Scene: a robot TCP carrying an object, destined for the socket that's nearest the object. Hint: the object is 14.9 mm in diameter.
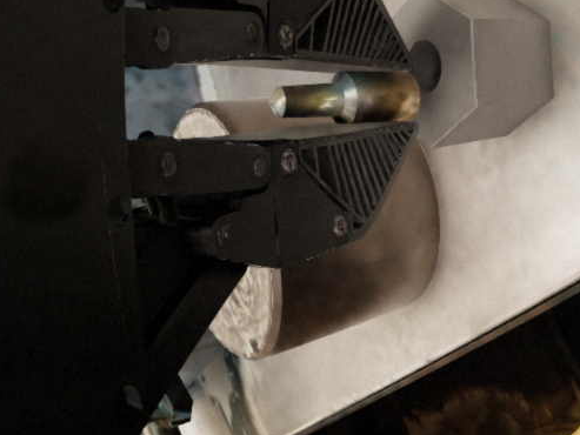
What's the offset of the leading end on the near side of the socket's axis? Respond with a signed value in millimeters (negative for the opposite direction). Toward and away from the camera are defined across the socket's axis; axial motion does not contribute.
-2.7
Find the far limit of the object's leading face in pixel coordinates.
(389, 97)
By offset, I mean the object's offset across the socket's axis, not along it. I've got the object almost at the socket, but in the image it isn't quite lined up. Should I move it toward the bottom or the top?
top
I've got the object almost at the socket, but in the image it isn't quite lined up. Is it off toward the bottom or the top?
bottom
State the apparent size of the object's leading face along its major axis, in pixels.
52 px
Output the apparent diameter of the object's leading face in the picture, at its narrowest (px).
31 px
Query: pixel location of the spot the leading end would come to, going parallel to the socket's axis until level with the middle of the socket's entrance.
(419, 95)
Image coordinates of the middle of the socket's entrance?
(423, 66)
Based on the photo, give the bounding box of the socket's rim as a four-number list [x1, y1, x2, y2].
[406, 39, 441, 93]
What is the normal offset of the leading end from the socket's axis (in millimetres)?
8.7 mm
